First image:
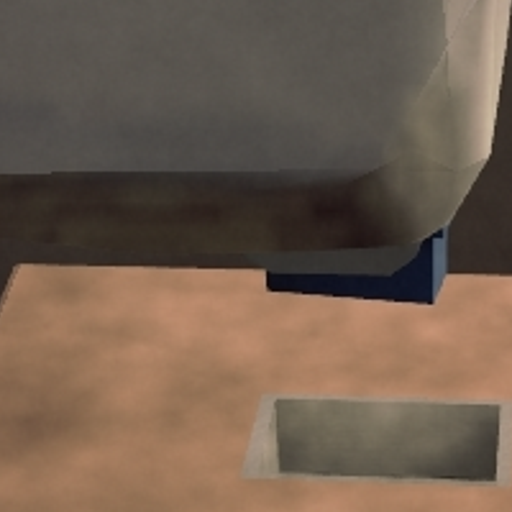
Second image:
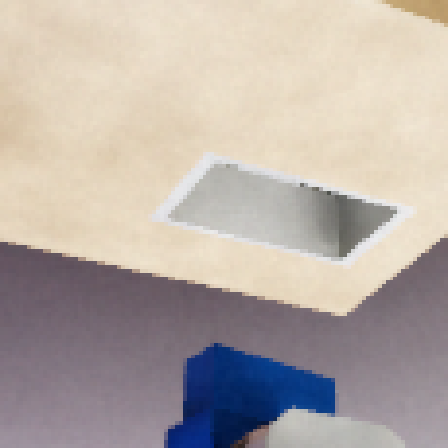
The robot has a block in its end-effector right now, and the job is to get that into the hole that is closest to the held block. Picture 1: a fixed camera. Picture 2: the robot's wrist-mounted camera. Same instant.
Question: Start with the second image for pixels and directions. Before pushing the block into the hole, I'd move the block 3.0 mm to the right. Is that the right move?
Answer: No. Turn the block 9° anticlockwise, as seen from its back end. Then make that move, and push it straight in.
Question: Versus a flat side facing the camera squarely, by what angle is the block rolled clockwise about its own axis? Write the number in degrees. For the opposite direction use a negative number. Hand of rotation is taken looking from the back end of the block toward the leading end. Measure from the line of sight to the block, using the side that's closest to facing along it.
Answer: +35
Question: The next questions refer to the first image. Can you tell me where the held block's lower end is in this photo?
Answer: [356, 282]
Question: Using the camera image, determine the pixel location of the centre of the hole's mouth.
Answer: [381, 438]
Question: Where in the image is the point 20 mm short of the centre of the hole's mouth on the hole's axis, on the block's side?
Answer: [380, 283]
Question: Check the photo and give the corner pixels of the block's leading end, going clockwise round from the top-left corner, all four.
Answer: [281, 260], [446, 274], [435, 305], [266, 291]
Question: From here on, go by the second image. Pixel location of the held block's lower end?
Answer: [261, 370]
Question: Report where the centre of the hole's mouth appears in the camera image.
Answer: [282, 214]
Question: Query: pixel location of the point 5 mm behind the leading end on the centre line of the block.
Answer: [261, 408]
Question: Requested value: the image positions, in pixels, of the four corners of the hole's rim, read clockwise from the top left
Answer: [212, 158], [401, 209], [342, 261], [165, 218]
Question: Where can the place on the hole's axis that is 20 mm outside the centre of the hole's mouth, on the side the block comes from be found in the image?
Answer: [286, 359]
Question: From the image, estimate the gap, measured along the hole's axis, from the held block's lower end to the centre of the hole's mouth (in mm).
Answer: 21.1 mm
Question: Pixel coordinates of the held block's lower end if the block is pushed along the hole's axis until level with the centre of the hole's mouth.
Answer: [259, 217]
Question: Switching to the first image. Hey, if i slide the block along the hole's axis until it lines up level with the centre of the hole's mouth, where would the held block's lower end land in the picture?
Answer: [358, 447]
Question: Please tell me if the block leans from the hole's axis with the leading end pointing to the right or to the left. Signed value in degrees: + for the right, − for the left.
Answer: +1
